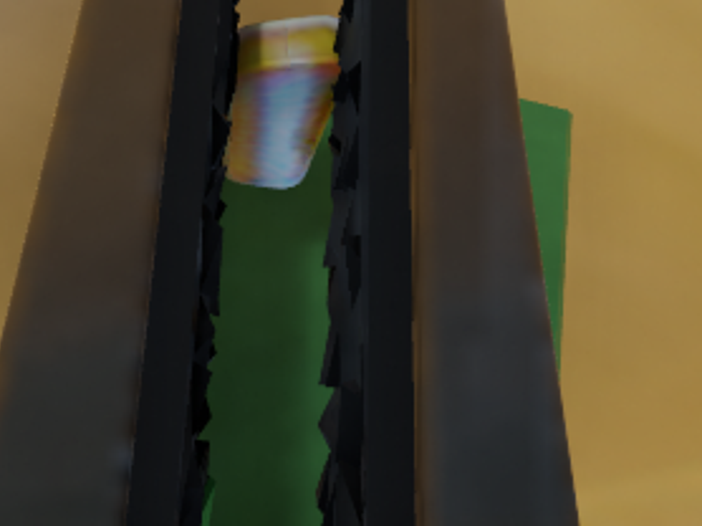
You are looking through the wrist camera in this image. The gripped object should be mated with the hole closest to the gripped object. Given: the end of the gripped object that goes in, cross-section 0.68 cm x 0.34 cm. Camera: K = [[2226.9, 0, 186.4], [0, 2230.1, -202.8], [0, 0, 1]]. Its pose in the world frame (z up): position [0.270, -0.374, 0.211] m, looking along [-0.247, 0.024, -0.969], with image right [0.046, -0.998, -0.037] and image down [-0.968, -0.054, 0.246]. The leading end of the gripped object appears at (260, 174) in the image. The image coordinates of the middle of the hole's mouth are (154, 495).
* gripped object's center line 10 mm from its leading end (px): (283, 84)
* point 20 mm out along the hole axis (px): (207, 361)
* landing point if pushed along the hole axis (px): (176, 394)
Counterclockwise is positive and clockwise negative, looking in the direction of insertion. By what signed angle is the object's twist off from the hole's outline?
+11°
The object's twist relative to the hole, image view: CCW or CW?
CCW
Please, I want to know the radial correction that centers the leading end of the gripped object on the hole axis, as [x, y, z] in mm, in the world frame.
[-4.3, 1.1, 7.0]
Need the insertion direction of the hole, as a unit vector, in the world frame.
[-0.83, 0.17, -0.53]
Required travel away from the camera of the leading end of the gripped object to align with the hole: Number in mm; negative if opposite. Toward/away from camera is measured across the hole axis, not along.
-8.2
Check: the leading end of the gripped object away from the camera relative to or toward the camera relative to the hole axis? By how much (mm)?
away, 8.2 mm
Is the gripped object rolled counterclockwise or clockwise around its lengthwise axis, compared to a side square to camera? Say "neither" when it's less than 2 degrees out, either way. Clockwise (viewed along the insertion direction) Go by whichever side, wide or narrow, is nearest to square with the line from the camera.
counterclockwise
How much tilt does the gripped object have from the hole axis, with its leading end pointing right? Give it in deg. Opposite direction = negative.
4
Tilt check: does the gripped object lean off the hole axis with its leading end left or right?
right
